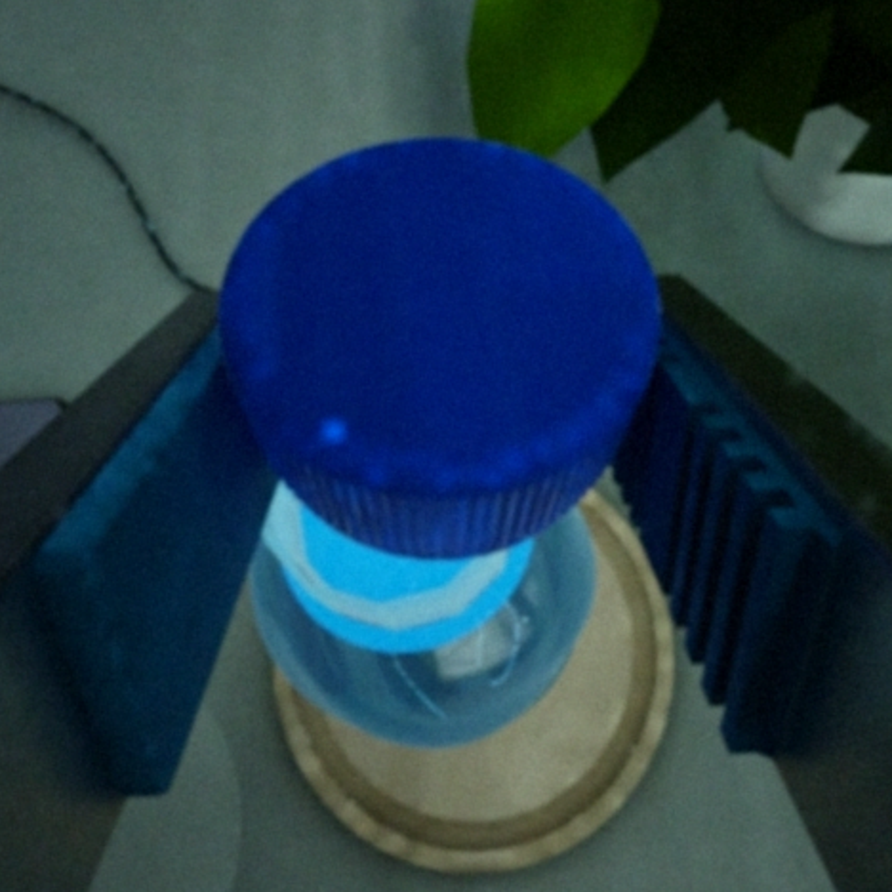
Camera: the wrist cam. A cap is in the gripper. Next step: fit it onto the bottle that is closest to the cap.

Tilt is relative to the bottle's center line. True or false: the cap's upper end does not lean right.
false
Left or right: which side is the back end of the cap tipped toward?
Right
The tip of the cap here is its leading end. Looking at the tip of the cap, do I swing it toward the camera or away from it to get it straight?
Away
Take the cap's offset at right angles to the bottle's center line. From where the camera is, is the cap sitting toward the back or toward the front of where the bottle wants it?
back
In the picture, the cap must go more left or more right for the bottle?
More left
